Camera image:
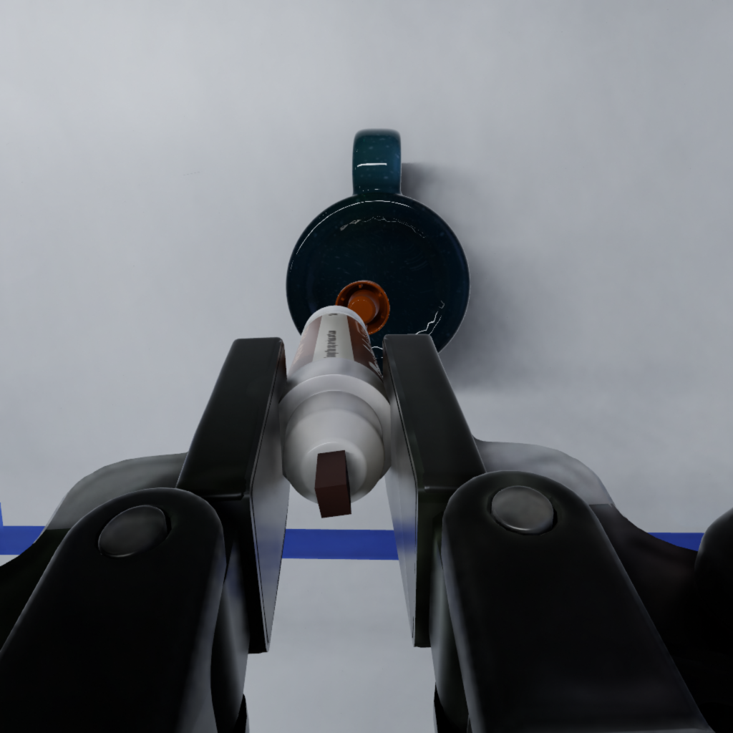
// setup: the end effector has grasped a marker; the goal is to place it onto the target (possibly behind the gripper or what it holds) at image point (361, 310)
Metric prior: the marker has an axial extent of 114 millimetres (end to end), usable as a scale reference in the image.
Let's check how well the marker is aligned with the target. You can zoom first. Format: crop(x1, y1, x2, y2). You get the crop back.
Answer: crop(290, 270, 400, 380)
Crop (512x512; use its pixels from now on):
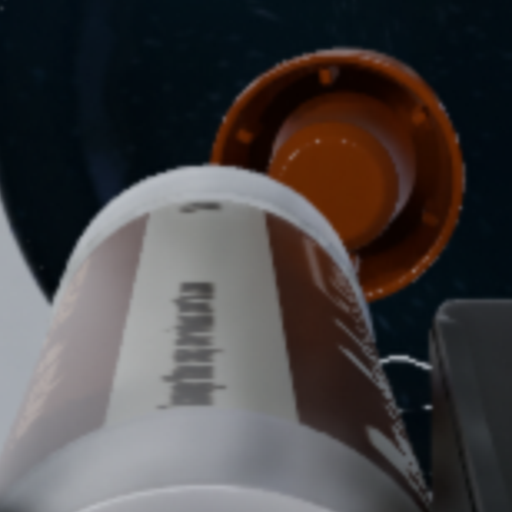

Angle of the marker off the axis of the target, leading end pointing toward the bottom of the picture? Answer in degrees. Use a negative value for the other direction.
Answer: 1.4

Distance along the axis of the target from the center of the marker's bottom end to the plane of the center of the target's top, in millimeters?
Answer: Hard to tell when looking along the axis: about 15 to 36 mm. A side view would settle it.

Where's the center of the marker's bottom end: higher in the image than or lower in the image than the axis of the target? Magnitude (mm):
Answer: 4.3 mm lower

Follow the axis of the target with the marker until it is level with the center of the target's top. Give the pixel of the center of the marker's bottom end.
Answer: (248, 250)

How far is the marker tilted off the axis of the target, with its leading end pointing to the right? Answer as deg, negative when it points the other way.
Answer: -5.5

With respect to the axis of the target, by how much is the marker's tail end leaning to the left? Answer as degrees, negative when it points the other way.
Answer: -5.5

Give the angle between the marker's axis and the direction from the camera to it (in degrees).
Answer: 8.1

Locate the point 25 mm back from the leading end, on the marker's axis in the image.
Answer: (210, 383)

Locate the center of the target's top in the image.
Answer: (331, 189)

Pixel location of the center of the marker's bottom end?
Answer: (210, 314)

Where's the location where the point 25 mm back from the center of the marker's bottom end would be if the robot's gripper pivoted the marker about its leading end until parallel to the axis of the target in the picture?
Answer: (163, 395)

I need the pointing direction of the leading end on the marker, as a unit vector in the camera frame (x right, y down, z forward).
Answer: [-0.05, -0.19, 0.98]
